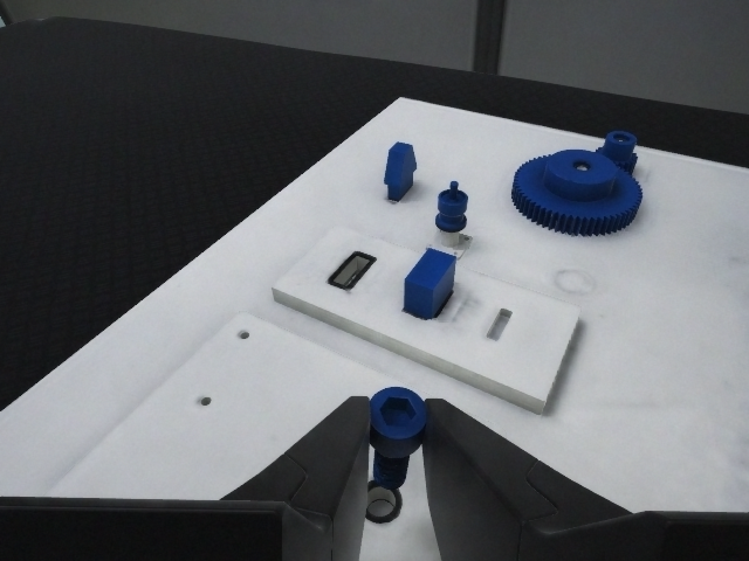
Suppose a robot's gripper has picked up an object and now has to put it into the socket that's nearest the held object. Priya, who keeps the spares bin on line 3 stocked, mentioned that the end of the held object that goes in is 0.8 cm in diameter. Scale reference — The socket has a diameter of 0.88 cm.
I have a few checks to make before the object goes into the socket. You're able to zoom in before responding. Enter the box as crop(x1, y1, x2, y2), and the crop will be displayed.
crop(290, 341, 510, 561)
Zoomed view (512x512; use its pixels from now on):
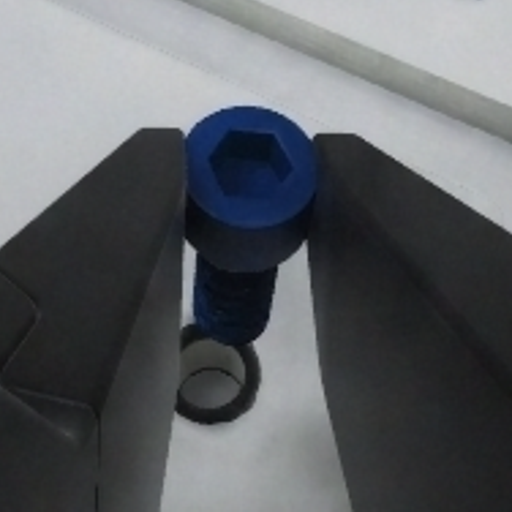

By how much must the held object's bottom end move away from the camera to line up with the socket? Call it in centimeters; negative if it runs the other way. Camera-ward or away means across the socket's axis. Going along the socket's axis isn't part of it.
+0.49

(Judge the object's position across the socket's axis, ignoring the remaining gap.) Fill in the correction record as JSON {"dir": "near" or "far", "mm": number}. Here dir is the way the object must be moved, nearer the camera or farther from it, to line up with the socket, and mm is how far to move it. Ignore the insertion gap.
{"dir": "far", "mm": 4.9}

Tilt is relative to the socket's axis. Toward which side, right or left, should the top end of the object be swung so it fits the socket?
left

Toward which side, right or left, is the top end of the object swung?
right

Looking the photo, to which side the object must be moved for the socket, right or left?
Left

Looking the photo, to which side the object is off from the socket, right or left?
Right
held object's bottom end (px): [230, 310]
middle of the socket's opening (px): [209, 371]
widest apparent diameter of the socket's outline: 73 px
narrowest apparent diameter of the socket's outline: 71 px
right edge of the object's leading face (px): [269, 310]
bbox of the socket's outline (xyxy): [173, 336, 245, 408]
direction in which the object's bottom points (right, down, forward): [-0.04, 0.73, 0.68]
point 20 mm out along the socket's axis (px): [204, 292]
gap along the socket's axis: 2.55 cm
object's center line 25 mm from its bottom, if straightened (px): [227, 179]
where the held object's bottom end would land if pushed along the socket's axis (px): [233, 411]
